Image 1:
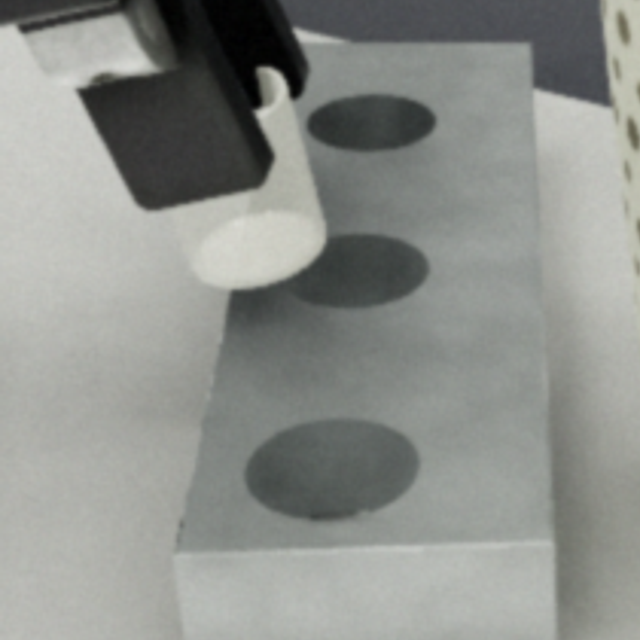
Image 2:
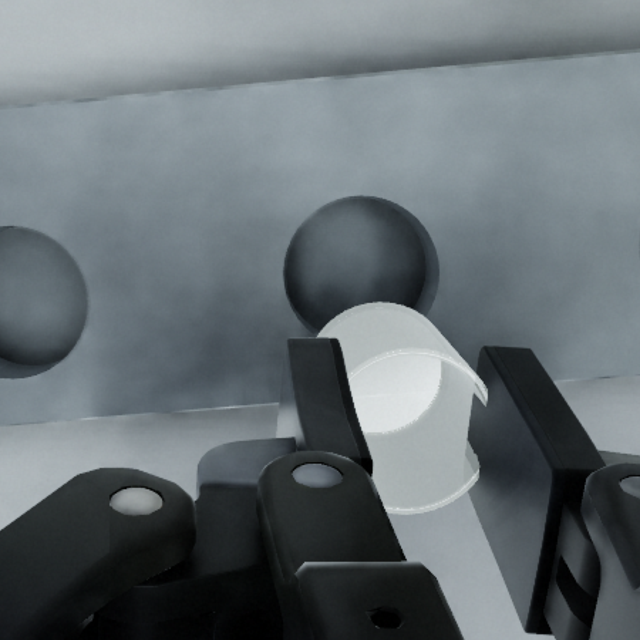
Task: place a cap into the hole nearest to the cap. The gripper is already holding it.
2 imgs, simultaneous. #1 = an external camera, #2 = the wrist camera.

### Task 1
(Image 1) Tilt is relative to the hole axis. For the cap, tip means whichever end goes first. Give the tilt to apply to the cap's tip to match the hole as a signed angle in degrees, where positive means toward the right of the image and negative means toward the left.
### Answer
-10°
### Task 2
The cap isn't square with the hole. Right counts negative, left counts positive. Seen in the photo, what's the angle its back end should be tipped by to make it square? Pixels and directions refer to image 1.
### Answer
-10°
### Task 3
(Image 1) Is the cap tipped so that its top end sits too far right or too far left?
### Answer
left
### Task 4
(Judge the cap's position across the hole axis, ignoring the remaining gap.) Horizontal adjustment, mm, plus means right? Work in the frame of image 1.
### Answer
15 mm
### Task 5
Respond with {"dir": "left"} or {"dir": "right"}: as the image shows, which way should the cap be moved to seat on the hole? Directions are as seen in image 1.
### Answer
{"dir": "right"}
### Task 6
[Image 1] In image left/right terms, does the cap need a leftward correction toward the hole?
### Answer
No
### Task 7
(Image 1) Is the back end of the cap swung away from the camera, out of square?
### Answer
No
